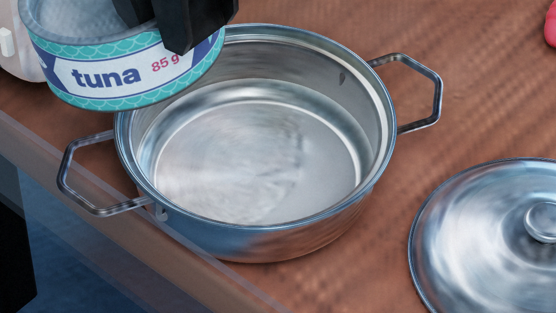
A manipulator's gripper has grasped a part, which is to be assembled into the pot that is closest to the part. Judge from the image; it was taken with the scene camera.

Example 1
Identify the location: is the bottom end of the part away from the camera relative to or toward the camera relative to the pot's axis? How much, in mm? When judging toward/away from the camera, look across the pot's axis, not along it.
11.1 mm away
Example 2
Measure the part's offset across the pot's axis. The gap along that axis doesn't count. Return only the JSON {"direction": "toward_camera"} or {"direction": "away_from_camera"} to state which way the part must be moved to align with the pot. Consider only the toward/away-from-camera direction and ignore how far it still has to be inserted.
{"direction": "toward_camera"}
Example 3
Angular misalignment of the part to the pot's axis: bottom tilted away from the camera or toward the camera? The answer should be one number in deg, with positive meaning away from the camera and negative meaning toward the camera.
-6
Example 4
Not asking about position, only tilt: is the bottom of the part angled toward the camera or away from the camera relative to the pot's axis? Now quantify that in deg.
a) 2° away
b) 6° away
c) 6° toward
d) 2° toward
c
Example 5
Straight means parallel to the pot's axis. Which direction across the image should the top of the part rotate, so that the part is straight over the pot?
Right
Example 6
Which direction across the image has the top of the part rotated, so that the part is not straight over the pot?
Left
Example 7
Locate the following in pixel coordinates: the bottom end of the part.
[135, 52]
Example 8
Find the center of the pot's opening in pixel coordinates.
[255, 119]
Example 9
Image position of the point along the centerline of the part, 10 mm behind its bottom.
[128, 30]
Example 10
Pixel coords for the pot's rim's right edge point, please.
[391, 115]
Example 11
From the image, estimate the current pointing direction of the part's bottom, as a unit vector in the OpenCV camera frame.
[0.21, 0.72, 0.67]
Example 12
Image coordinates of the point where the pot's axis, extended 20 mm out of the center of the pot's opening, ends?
[255, 80]
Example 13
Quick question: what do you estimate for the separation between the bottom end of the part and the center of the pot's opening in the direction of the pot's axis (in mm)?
24.7
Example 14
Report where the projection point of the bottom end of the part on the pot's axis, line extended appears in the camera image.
[255, 71]
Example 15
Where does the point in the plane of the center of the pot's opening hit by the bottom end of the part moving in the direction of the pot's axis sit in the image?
[139, 101]
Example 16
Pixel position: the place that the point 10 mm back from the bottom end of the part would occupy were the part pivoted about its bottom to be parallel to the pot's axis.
[134, 31]
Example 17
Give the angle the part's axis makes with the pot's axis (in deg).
14
